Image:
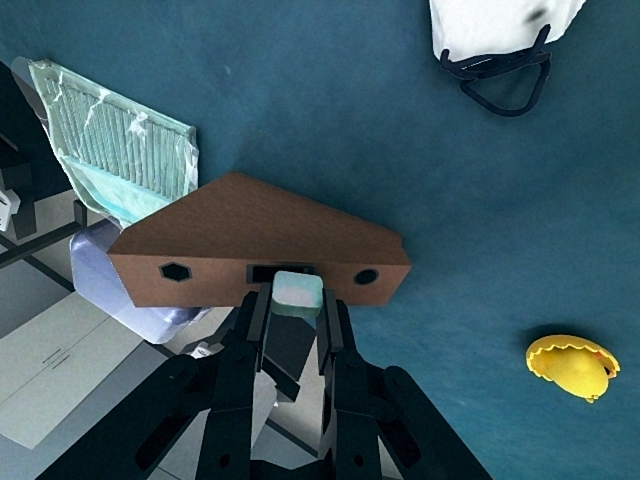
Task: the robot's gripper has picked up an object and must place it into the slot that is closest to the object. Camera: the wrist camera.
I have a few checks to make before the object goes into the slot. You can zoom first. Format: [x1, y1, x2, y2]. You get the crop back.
[220, 220, 370, 370]
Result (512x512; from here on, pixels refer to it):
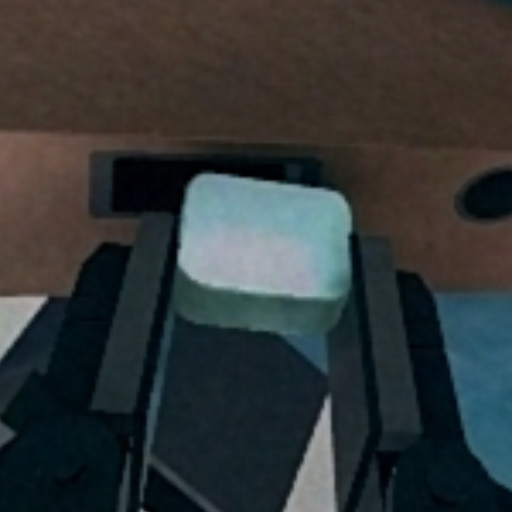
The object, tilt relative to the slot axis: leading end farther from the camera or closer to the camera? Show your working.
Leading end at [266, 201]
20 mm back along its center line: [259, 301]
If it were straight, that would be at [276, 307]
The difference has a component of 6.4 px closer to the camera
At about 3.67 px/mm, that's 6.4 / 3.67 = 1.7 mm
Its back end leans asin(1.7 / 20) = 5° that way, so its leading end points farther from the camera
Final answer: Farther
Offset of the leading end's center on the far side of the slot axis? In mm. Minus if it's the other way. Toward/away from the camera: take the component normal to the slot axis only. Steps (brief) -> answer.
Leading end at [266, 201], slot at [206, 188]
Gap along the axis ≈ 3.5 mm
Pushed straight in, it lands at [264, 185]
Its miss has a component of 1.8 px farther from the camera
Scale that way ≈ 3.79 px/mm
Offset = 1.8 / 3.79 = 0.5 mm
Final answer: 0.5
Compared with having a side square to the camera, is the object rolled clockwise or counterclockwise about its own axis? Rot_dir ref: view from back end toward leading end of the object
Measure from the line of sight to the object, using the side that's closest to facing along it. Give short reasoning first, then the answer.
Across its leading end, its midline runs from [189, 190] to [341, 212]
Square to the camera, that would run from [188, 197] to [342, 205]
So it's rolled about 7° clockwise
Final answer: Clockwise
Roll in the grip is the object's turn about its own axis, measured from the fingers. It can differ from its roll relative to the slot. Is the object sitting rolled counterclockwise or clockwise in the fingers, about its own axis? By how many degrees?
Clockwise, 2°
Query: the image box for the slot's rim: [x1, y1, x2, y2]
[110, 157, 303, 215]
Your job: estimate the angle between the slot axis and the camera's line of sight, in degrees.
50°
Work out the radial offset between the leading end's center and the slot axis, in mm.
9.8 mm
